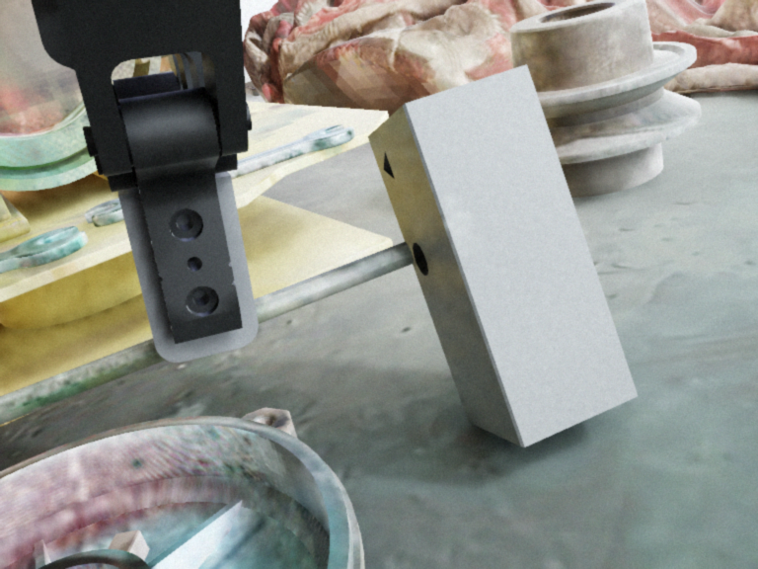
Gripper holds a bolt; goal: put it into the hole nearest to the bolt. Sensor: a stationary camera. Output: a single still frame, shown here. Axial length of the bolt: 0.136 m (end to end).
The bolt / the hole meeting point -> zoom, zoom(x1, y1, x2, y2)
zoom(280, 200, 470, 390)
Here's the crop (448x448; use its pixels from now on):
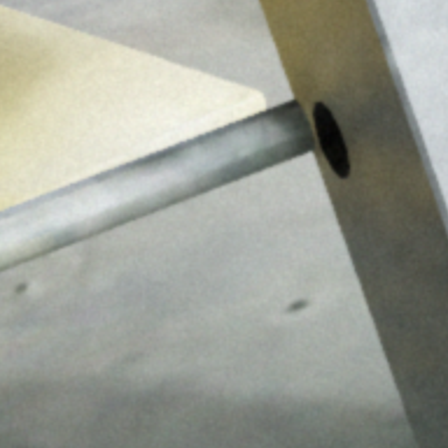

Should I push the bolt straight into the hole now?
Not yet. Shift the bolt 2 mm down in the image and 2 mm towards the camera. Then slide it straight in.
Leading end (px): (302, 125)
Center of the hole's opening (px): (331, 140)
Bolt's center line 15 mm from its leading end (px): (167, 177)
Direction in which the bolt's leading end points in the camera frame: [0.91, -0.36, 0.21]
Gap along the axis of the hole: 2 mm
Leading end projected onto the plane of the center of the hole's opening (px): (318, 119)
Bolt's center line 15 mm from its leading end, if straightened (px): (167, 175)
